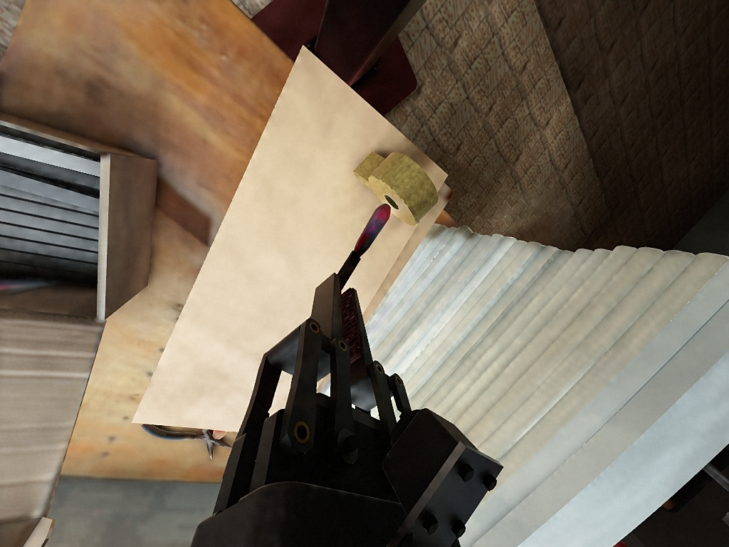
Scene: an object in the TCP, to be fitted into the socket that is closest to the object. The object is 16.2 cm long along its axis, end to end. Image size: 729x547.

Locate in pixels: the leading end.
(386, 207)
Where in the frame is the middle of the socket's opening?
(391, 202)
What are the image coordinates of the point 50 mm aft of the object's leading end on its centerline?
(362, 245)
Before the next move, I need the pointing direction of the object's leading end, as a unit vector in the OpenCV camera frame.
[0.48, -0.81, 0.34]
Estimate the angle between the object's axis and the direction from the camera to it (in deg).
53.9°
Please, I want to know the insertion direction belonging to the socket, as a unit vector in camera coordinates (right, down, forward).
[0.70, -0.72, -0.04]
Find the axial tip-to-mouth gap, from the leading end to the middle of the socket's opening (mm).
6.8 mm
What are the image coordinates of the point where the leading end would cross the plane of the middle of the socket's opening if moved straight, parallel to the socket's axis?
(391, 202)
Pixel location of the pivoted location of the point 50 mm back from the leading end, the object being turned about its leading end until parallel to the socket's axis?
(351, 242)
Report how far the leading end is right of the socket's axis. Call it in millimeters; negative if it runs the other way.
-0.3
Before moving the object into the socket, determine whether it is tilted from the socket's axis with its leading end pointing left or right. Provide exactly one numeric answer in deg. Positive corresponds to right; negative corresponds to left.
-10.0
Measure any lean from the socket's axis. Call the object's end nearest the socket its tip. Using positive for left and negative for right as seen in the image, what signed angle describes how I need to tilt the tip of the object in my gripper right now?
-10.0°
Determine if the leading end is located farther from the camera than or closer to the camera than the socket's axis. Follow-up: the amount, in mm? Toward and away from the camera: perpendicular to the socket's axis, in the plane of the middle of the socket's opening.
Can't tell exactly from this view: somewhere between 5.0 mm closer and 12.0 mm farther. I'd look again from closer, or from another side.
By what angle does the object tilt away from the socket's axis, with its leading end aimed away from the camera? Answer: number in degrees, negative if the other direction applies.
+24.3
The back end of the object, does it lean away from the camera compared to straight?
No
